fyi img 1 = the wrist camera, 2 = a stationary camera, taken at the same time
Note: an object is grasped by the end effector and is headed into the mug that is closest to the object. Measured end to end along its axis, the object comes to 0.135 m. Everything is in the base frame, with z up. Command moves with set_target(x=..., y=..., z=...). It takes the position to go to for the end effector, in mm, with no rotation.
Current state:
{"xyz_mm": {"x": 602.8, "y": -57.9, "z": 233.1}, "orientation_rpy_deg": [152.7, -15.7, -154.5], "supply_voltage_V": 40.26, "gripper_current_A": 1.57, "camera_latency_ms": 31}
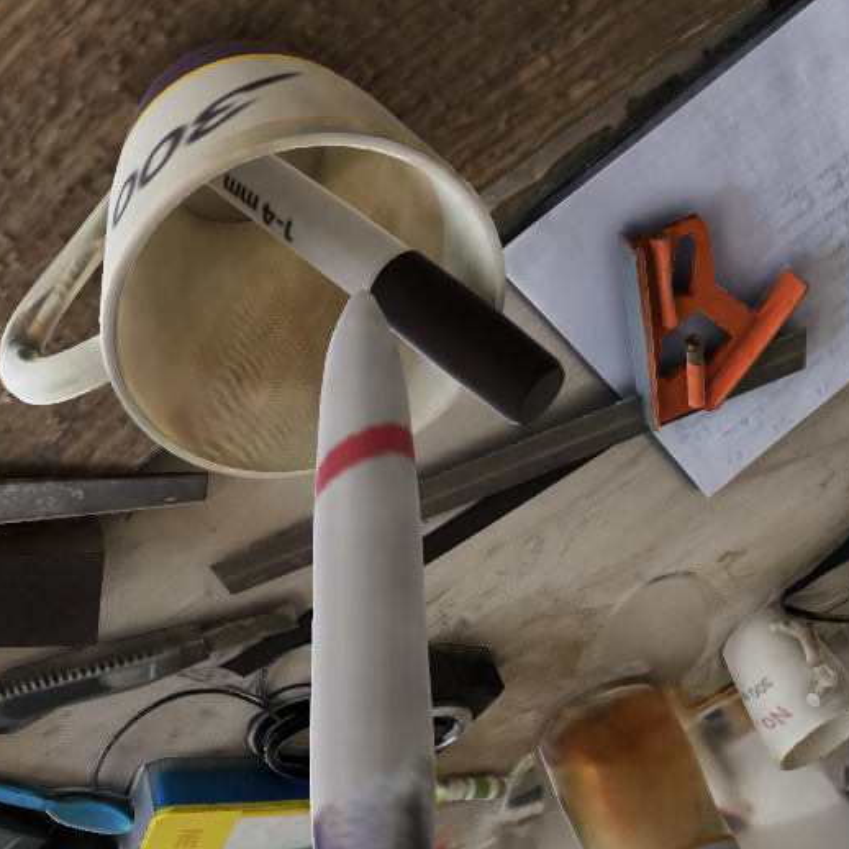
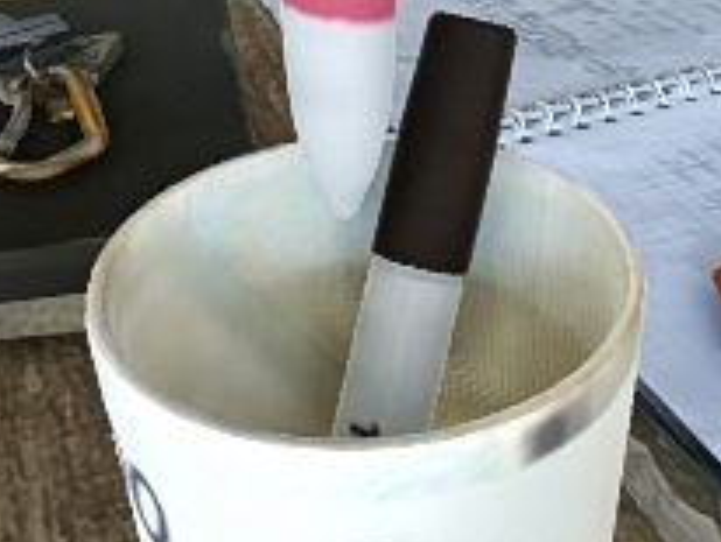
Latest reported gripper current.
1.57 A

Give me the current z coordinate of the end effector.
233.1 mm

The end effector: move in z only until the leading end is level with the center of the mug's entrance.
set_target(x=602.8, y=-57.9, z=231.7)

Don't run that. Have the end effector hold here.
set_target(x=602.8, y=-57.9, z=233.1)
